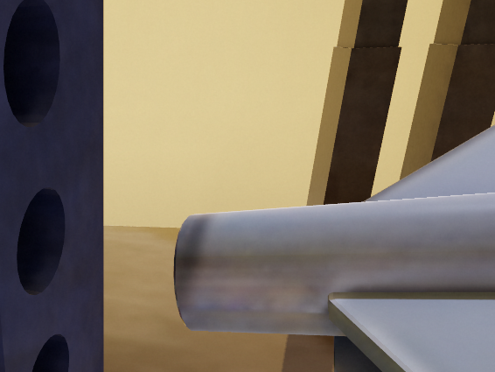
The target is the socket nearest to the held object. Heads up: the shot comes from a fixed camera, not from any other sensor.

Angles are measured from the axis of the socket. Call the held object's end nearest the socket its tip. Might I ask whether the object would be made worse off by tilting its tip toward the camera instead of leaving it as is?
No
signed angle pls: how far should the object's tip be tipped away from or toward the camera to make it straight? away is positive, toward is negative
-5°
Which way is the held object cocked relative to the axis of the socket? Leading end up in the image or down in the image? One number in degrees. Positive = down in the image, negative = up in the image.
10
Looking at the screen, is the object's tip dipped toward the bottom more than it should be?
Yes
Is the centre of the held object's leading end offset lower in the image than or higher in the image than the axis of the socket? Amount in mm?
lower, 1.8 mm
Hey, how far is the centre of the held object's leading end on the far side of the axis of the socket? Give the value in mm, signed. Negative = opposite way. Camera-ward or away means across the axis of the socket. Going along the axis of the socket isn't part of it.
0.8
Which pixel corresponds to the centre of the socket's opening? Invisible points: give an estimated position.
[42, 242]
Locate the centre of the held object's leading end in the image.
[191, 272]
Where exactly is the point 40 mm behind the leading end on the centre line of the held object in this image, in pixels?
[448, 267]
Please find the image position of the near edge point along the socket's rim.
[18, 238]
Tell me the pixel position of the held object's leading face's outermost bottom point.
[191, 331]
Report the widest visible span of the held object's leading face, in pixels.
116 px
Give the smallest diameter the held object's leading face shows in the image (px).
36 px
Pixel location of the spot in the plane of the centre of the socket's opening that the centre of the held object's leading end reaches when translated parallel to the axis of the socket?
[42, 250]
